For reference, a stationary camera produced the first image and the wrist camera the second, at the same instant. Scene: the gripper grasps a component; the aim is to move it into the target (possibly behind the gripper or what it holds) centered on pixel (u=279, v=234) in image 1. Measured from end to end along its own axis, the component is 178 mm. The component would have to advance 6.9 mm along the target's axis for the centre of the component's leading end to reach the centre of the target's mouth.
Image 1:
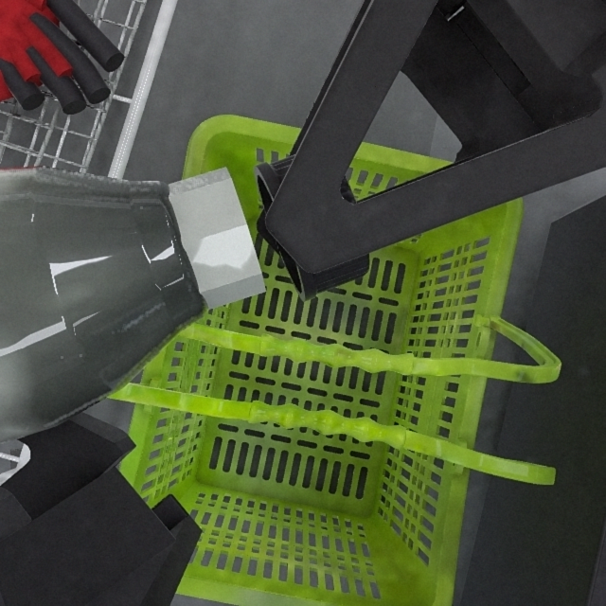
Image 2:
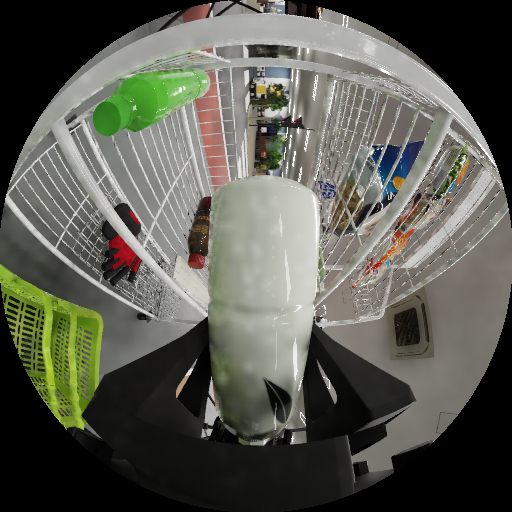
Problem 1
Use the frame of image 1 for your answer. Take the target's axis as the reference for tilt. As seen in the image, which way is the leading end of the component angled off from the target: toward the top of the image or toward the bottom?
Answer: bottom
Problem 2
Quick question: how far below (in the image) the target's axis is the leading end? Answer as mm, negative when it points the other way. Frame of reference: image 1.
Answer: -3
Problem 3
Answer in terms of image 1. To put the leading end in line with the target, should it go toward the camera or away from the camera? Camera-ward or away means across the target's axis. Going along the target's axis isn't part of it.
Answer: away
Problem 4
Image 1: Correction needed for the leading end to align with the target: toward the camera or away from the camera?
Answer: away
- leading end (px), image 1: [246, 229]
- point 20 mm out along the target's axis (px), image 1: [196, 265]
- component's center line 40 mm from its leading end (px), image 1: [58, 287]
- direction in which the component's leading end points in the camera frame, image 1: [0.95, -0.30, 0.08]
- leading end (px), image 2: [253, 435]
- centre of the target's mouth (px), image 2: [240, 439]
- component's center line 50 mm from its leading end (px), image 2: [255, 401]
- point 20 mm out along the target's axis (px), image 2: [239, 429]
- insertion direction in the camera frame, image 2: [-0.04, 1.00, 0.08]
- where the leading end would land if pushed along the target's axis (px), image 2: [252, 438]
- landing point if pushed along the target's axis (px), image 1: [278, 218]
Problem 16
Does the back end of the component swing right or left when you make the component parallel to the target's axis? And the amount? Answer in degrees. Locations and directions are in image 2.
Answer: 0 degrees
